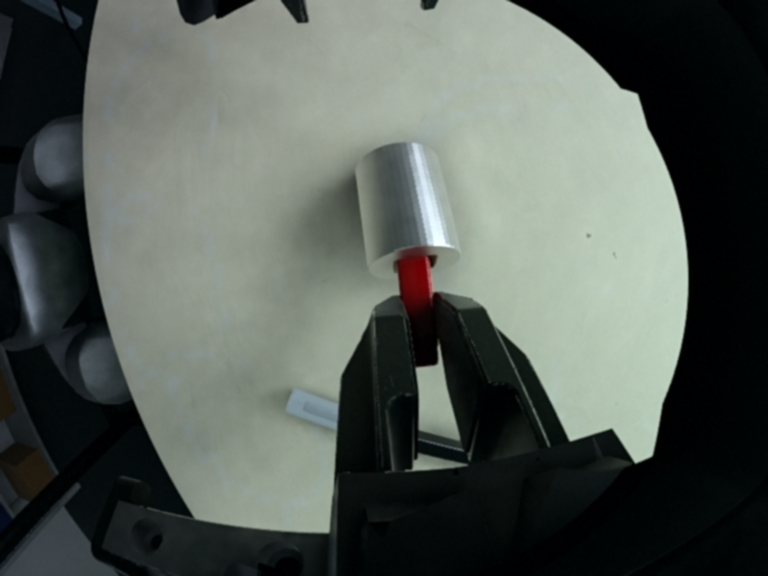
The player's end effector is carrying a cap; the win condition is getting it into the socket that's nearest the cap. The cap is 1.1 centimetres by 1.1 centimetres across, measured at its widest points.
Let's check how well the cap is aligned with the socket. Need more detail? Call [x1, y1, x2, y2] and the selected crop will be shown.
[340, 190, 510, 360]
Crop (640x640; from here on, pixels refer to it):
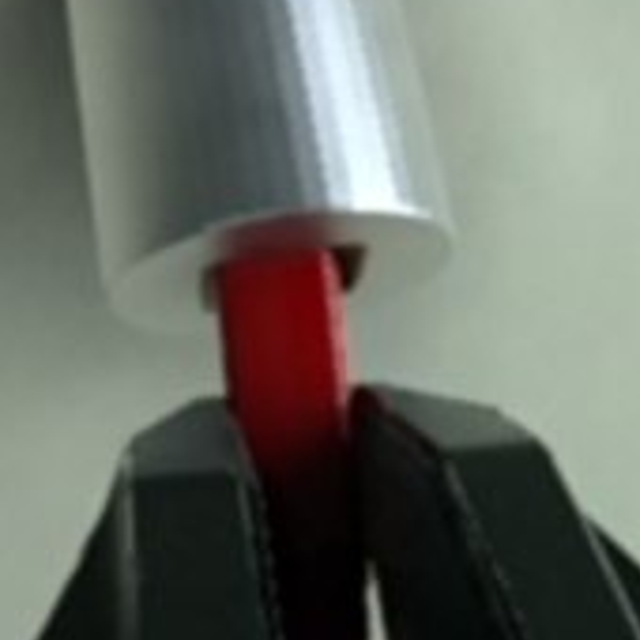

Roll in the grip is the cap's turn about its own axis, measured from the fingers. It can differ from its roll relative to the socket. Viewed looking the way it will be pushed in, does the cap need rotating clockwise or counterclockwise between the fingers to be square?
clockwise

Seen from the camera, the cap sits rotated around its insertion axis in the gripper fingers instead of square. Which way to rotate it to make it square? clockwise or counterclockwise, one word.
clockwise

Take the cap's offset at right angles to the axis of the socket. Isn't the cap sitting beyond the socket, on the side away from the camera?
No

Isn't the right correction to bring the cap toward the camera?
No

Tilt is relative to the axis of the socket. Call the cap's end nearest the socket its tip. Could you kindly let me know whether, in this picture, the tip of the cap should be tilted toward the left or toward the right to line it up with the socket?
The tip should be tilted toward the left.

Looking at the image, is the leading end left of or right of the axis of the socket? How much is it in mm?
0.4 mm left

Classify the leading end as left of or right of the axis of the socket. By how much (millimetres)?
0.4 mm left

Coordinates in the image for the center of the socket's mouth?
(282, 280)

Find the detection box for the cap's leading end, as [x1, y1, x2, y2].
[208, 245, 340, 300]

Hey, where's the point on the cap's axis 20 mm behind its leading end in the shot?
(299, 492)

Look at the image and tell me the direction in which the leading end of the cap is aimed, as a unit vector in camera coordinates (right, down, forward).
[-0.07, -0.96, 0.27]

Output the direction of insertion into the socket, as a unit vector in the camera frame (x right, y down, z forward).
[-0.14, -0.95, 0.27]

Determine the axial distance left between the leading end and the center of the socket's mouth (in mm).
1.0

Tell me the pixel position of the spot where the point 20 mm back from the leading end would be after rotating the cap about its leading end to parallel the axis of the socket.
(313, 490)

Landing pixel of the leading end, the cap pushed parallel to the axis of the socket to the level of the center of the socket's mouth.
(275, 263)

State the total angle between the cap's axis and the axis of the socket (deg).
4
